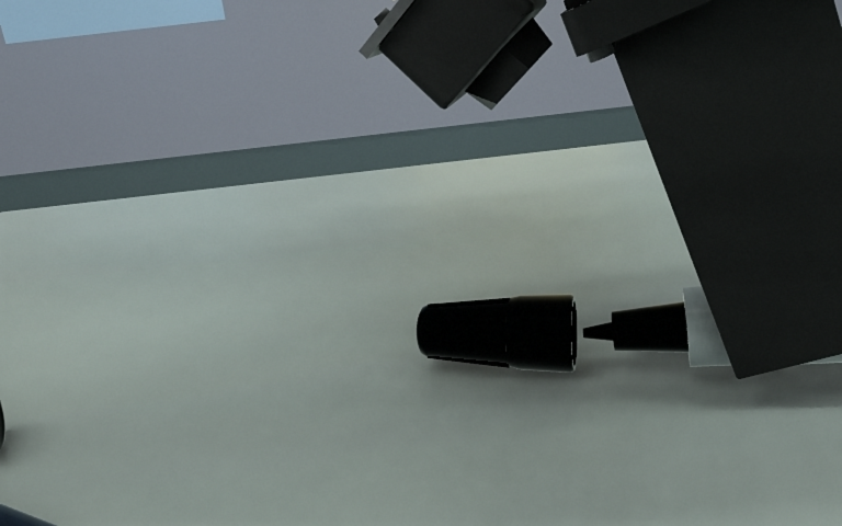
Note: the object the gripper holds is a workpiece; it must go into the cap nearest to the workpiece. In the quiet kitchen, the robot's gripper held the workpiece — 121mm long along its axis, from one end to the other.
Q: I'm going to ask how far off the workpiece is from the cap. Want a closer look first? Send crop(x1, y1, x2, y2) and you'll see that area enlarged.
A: crop(540, 240, 710, 410)
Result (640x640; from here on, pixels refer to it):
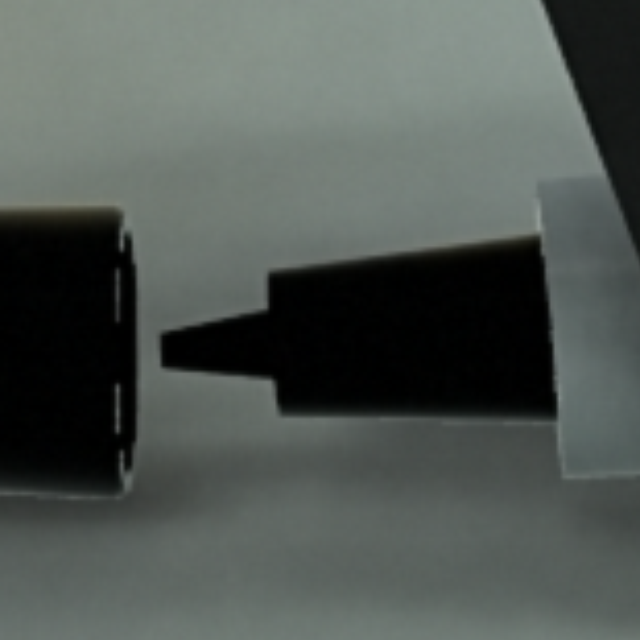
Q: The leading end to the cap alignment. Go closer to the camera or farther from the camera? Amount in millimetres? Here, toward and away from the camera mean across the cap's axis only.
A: Hard to tell from this view: somewhere between 3 mm closer and 9 mm farther. A closer look or another angle would help.
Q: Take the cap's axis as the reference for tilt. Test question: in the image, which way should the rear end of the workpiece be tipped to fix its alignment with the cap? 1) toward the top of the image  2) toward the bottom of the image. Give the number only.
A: 2
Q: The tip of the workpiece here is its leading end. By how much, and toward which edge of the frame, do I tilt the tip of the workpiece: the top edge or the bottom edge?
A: 5° toward the top edge
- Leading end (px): (161, 351)
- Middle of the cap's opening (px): (127, 351)
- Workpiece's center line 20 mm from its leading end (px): (548, 327)
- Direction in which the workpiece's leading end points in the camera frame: [-0.95, 0.09, 0.30]
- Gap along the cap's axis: 2 mm
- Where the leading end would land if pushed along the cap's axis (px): (126, 350)
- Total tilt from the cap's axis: 5°
